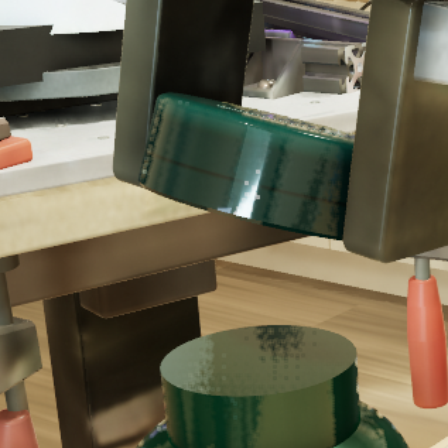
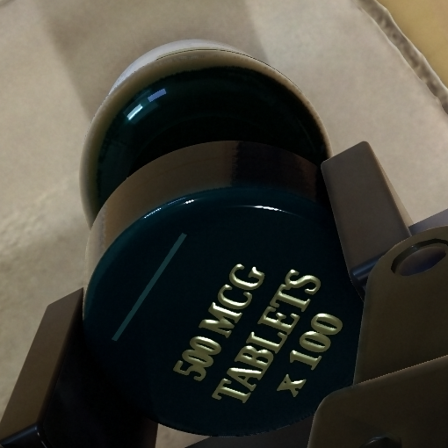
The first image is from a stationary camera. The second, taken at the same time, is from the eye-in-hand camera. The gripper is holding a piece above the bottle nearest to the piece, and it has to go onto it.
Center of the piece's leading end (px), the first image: (269, 212)
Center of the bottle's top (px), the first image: (259, 358)
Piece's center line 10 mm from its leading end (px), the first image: (283, 148)
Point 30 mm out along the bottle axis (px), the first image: (244, 171)
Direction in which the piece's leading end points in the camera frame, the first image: [-0.24, 0.96, 0.12]
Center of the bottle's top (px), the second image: (213, 206)
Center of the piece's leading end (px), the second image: (224, 263)
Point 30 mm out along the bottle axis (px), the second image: (224, 251)
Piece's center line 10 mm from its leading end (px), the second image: (231, 306)
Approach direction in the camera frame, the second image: [0.01, -0.10, 1.00]
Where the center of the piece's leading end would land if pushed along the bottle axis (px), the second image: (216, 227)
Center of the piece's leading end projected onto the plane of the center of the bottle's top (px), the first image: (279, 352)

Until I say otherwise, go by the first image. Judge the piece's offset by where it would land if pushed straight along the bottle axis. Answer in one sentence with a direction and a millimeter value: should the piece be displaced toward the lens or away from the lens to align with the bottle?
It should be displaced 2 mm toward the lens.

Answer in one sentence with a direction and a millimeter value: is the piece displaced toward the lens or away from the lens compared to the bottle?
It is displaced 2 mm away from the lens.

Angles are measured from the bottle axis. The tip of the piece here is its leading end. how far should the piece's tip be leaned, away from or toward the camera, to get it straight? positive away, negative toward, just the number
+9°

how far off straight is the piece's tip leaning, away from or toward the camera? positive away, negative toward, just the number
-9°

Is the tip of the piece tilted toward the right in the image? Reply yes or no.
no

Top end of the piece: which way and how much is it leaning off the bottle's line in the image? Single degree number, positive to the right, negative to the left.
17°
